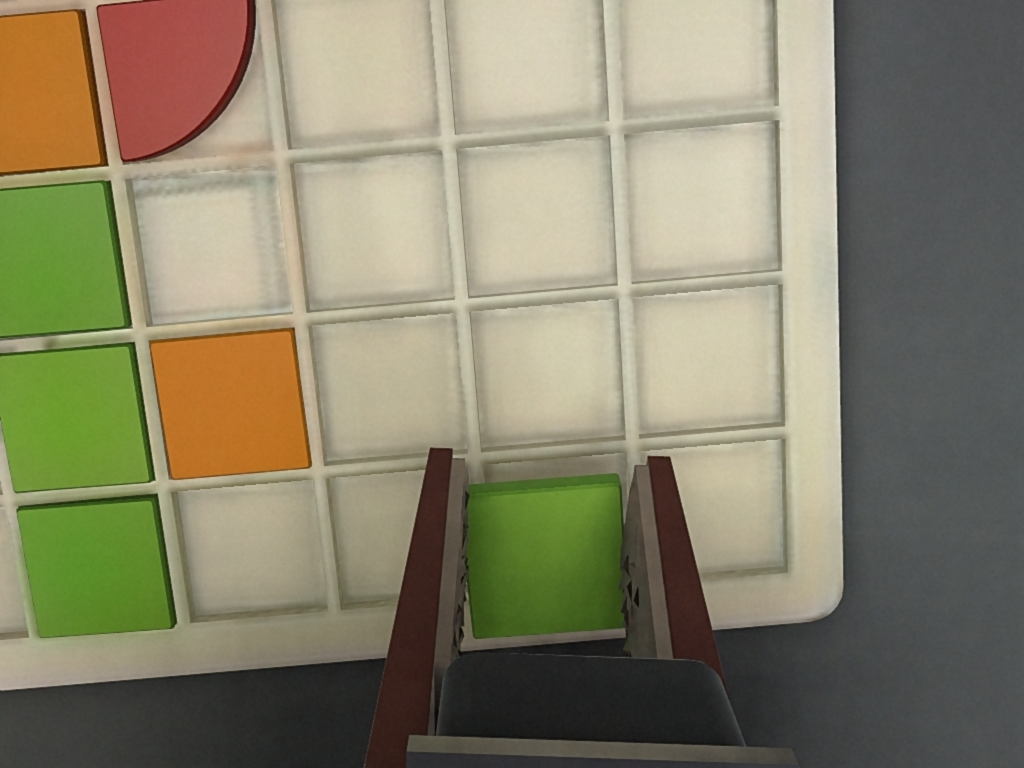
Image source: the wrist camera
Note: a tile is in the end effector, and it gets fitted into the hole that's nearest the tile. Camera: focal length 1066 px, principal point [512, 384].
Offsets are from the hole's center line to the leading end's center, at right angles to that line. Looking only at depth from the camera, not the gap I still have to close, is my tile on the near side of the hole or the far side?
It's on the near side.
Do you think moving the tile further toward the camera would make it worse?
Yes
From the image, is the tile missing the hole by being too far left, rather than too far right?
Yes
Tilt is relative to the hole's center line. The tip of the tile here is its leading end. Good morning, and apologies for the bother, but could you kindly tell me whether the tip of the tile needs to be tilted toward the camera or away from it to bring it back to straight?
Away
